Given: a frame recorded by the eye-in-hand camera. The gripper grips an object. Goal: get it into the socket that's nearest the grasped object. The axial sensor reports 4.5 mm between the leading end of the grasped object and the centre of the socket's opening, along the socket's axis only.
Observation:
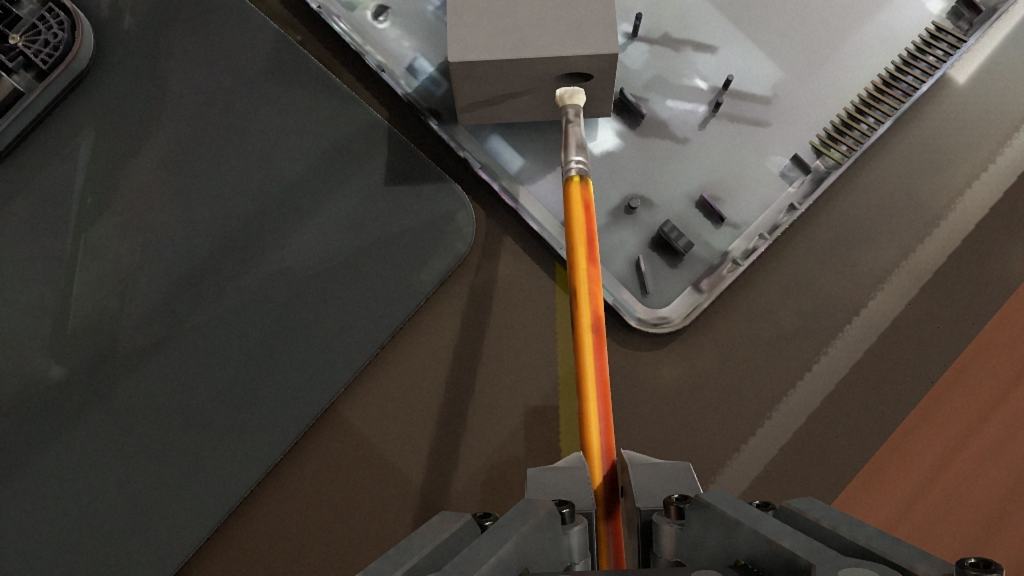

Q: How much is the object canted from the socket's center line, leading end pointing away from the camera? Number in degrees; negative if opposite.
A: 18.0
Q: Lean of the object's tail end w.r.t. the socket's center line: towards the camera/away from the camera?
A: Towards
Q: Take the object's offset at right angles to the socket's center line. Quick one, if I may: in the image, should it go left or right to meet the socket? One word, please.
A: right
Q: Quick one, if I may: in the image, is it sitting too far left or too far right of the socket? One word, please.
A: left
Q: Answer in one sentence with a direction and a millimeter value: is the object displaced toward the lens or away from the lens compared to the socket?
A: It is displaced 2 mm toward the lens.
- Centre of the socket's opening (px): (573, 78)
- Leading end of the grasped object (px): (569, 87)
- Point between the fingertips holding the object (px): (598, 461)
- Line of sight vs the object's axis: 39.7°
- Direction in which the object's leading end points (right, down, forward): [-0.01, -0.78, 0.63]
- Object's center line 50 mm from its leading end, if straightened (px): (579, 228)
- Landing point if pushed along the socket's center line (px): (568, 75)
